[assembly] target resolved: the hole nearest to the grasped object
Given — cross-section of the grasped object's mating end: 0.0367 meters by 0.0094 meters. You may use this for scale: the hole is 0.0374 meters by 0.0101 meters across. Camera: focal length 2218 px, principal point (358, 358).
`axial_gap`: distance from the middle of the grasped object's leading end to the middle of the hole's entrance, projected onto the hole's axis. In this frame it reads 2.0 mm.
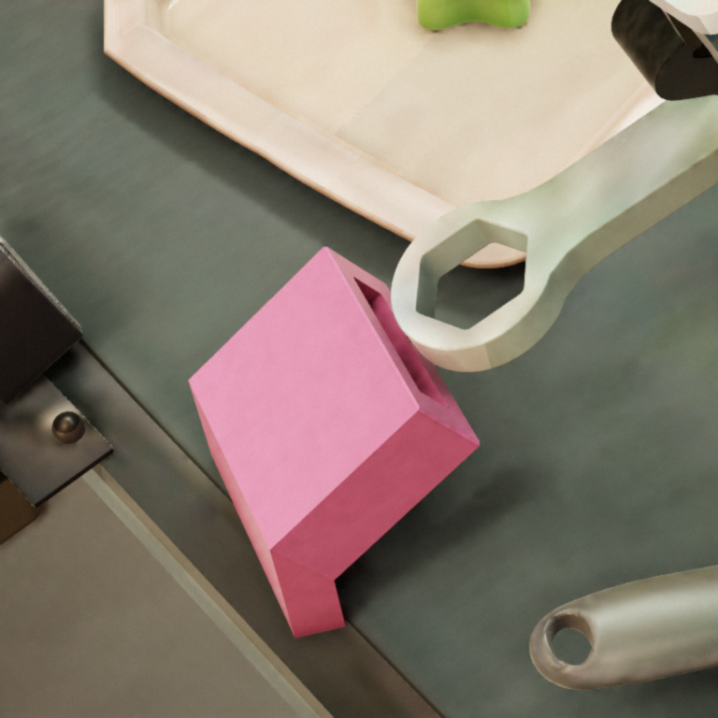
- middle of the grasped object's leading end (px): (406, 334)
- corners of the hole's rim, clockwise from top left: (352, 275), (381, 294), (449, 408), (419, 391)
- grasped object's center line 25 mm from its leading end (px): (505, 267)
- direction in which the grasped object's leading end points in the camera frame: [-0.83, 0.55, 0.10]
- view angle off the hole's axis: 75°
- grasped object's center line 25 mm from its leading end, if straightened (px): (491, 253)
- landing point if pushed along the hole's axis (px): (399, 340)
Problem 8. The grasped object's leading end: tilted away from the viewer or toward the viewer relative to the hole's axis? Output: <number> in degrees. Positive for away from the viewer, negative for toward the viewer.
-10
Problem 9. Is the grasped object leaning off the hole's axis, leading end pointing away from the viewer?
no
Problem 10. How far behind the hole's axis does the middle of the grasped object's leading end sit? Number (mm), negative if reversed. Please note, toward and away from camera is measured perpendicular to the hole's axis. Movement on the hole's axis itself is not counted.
0
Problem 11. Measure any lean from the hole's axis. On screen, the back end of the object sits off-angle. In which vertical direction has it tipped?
Down
